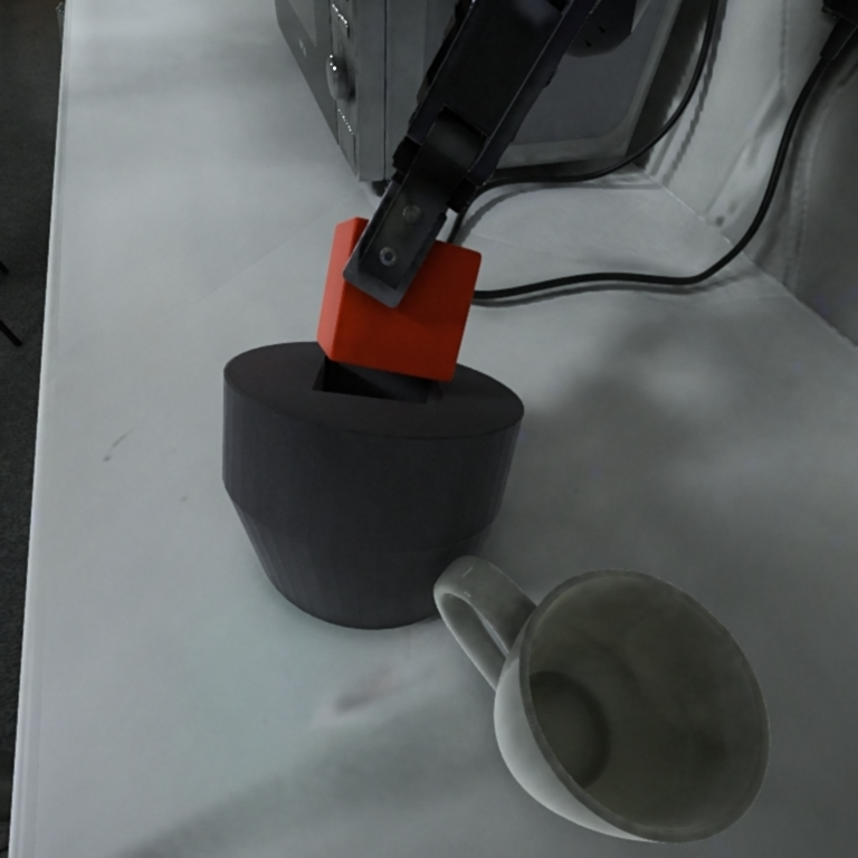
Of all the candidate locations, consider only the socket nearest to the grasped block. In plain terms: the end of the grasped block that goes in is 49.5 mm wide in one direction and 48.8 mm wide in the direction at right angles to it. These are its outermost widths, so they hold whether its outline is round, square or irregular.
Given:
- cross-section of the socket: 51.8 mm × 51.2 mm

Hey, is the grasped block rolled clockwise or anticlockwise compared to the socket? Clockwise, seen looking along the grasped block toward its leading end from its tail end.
anticlockwise
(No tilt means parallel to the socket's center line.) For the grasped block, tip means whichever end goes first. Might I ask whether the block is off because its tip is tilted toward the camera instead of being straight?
Yes
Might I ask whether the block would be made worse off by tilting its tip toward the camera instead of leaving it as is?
Yes
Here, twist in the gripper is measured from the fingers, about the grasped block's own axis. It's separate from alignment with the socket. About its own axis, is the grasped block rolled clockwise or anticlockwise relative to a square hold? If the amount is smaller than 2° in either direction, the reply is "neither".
anticlockwise
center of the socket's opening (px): (380, 378)
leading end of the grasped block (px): (379, 360)
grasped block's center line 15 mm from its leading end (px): (387, 324)
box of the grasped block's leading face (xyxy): [315, 339, 452, 383]
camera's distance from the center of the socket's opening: 21.9 cm
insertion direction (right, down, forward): [-0.16, 0.92, 0.36]
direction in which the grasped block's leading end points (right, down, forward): [-0.23, 0.94, 0.24]
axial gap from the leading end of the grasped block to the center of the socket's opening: 0.74 cm
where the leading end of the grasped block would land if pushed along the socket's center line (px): (377, 377)
